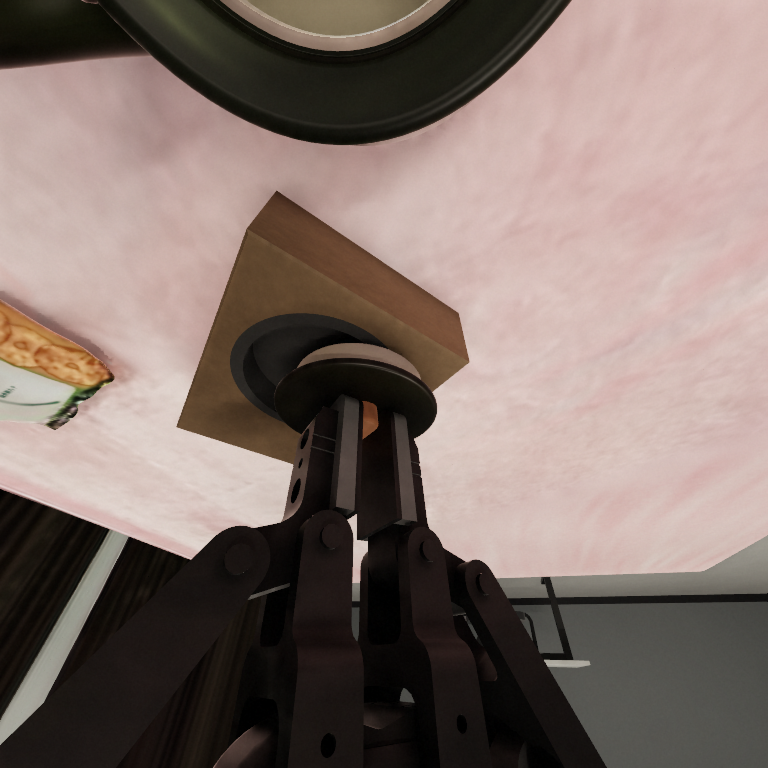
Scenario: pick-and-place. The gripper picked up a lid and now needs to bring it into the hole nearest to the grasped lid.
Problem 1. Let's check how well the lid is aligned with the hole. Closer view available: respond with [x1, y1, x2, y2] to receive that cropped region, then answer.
[150, 240, 570, 660]
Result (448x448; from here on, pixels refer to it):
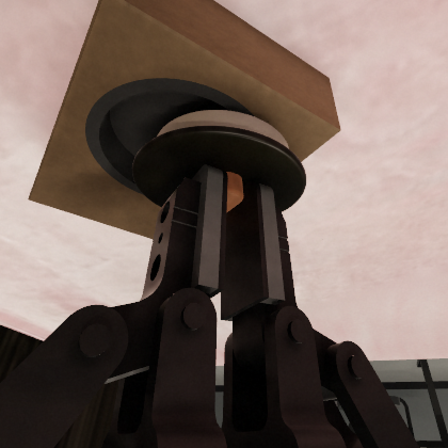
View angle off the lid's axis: 54 deg
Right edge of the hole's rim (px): (255, 165)

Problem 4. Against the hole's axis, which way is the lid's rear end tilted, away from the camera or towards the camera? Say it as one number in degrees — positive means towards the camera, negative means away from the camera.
-6

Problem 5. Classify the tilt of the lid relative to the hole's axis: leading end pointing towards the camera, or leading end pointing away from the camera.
Towards
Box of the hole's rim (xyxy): [99, 91, 256, 198]

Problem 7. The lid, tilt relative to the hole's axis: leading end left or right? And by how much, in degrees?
Left, 1 deg

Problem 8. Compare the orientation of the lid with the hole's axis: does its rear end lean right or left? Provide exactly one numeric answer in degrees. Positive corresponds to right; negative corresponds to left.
1
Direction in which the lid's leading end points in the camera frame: [0.03, -0.80, 0.59]
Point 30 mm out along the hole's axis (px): (164, 221)
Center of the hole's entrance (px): (179, 153)
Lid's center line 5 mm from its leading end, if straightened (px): (221, 165)
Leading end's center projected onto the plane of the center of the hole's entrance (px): (223, 147)

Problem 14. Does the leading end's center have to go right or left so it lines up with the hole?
Left

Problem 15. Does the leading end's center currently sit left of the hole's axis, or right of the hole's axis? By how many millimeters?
Right, 16 mm
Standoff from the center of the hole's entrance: 4 mm

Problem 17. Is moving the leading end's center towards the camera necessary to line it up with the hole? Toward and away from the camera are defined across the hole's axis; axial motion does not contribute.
No

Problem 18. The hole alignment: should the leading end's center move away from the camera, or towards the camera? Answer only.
Away
